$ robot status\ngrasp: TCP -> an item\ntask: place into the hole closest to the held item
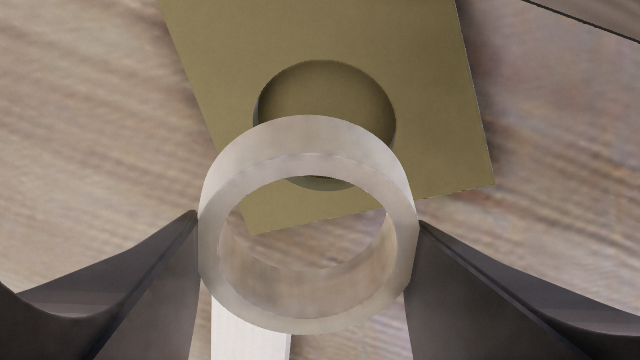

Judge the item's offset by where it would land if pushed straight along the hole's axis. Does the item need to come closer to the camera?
No.

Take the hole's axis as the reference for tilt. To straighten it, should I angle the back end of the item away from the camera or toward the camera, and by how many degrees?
Toward the camera, 2 degrees

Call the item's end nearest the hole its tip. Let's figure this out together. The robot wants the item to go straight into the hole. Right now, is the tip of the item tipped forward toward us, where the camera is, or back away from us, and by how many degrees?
Forward toward us, 2 degrees.

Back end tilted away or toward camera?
away

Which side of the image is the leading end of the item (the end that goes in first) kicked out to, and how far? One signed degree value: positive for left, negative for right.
9°

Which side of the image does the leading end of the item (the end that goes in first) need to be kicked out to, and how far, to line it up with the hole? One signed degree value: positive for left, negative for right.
-9°
